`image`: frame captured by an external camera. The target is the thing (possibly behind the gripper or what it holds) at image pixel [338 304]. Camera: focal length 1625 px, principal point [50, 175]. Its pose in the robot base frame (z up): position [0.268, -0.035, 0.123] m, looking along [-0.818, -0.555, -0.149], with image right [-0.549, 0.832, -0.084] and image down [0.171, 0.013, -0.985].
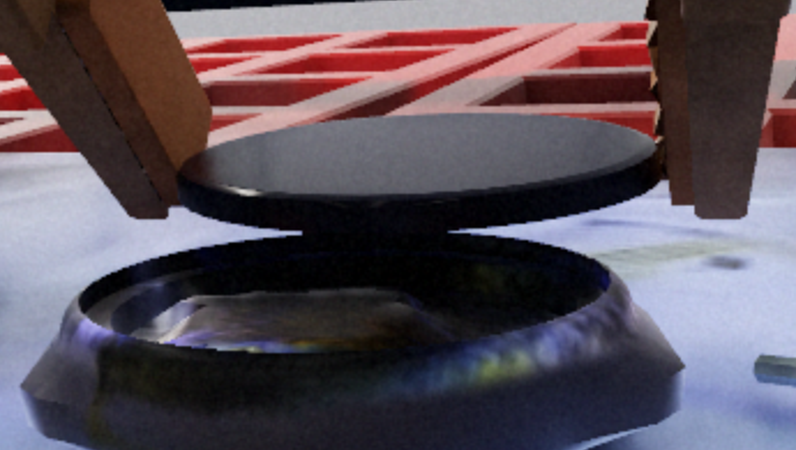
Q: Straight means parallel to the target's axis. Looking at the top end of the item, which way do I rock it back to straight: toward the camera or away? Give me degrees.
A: Away from the camera, 2°
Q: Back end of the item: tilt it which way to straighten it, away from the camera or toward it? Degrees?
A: Away from the camera, 2°
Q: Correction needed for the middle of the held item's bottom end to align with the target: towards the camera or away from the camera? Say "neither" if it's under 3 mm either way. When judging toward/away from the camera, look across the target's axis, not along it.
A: Towards
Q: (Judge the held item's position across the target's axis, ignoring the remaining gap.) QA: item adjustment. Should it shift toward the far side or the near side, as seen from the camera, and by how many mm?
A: Near side, 15.3 mm
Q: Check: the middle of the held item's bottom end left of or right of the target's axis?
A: Right
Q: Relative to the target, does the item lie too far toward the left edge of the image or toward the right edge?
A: It lies too far toward the right edge.
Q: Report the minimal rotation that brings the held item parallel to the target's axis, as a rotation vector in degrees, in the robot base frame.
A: [1, -1, 0]
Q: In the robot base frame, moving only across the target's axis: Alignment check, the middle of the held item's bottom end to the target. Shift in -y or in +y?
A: -y
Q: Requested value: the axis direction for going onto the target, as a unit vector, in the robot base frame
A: [0.00, 0.00, -1.00]
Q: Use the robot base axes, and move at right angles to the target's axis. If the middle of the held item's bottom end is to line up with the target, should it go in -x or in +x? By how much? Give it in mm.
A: 16.9 mm +x
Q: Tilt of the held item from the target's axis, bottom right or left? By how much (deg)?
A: 0 degrees
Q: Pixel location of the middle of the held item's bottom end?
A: [412, 180]
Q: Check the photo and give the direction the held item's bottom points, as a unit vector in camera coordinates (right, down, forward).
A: [0.09, 0.98, 0.18]
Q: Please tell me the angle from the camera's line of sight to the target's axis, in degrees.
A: 76
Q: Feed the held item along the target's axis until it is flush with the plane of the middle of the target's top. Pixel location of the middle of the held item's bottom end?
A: [416, 263]
